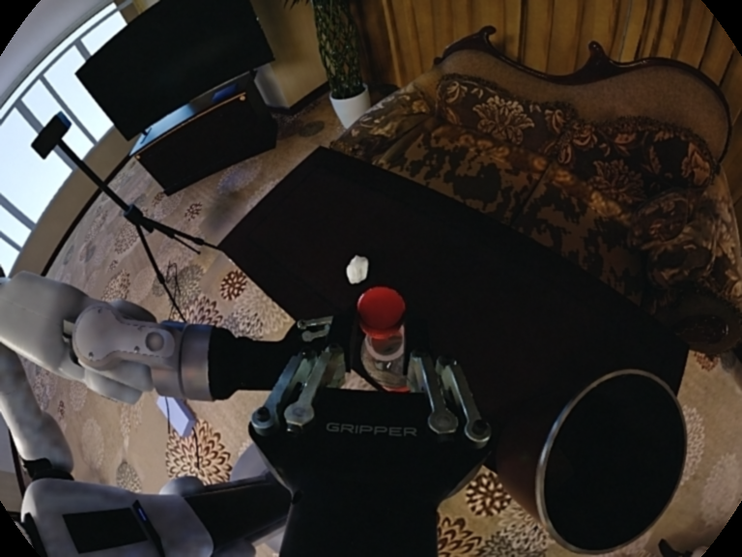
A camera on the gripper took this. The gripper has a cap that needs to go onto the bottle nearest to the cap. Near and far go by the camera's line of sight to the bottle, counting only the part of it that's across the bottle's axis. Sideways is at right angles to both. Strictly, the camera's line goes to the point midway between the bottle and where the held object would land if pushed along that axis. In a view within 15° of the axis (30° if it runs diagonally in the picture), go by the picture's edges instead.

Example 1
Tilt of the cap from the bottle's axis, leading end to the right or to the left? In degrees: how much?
9° left

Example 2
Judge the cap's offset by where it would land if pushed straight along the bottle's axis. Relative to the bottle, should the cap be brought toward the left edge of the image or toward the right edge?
It should be brought toward the left edge.

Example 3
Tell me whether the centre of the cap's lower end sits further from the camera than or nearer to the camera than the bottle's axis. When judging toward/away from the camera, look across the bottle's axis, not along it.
further

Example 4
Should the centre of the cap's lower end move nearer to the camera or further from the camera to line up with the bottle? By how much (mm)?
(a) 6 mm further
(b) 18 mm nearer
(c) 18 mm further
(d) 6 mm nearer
d

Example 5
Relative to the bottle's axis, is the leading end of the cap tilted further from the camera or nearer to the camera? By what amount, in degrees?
5° further
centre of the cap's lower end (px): (380, 316)
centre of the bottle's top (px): (386, 339)
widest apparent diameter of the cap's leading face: 45 px
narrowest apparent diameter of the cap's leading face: 43 px
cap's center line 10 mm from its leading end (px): (381, 311)
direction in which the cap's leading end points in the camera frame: [0.02, 0.45, 0.89]
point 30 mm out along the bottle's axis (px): (379, 327)
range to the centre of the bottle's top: 22.7 cm

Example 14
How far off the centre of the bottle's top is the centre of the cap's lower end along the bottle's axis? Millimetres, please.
Hard to tell at this size: roughly 27 to 51 mm. A closer look would help.
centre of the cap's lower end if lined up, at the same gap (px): (379, 327)
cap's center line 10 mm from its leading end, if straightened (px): (378, 311)
